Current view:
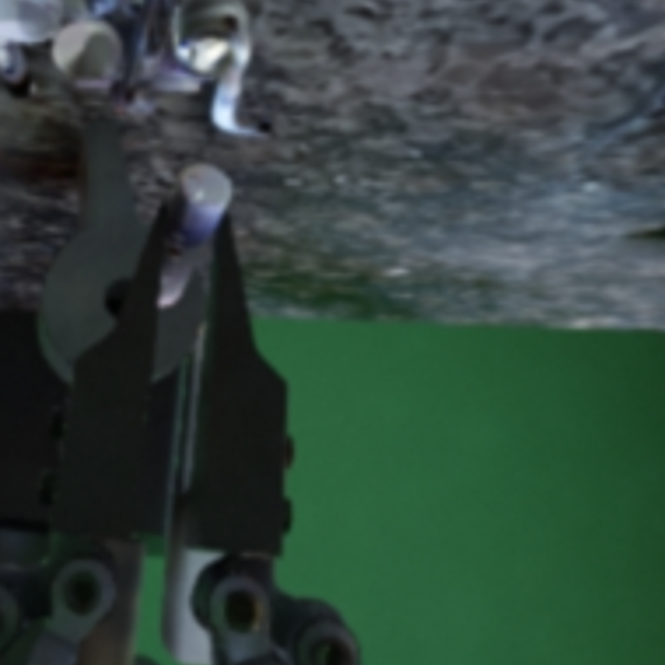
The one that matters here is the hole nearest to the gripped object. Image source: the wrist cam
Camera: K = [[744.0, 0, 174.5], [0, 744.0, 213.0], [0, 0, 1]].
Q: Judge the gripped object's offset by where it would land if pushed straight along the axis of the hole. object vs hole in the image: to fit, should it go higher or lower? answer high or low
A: high

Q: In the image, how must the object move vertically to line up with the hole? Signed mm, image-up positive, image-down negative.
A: +6 mm

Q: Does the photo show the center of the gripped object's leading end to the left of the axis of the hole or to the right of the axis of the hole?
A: right

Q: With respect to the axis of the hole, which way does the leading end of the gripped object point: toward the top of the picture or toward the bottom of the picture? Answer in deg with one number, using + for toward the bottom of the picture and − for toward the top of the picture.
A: 11

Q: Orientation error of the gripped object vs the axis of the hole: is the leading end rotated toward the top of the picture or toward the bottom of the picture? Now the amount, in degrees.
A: 11 degrees down
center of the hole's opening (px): [125, 298]
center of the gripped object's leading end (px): [158, 287]
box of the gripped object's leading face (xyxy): [137, 267, 179, 307]
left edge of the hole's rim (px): [103, 298]
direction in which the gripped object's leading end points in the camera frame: [-0.20, 0.49, 0.85]
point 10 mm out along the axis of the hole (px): [130, 291]
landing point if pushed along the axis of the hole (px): [133, 319]
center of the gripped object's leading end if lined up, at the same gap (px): [149, 262]
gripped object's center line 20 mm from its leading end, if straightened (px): [175, 265]
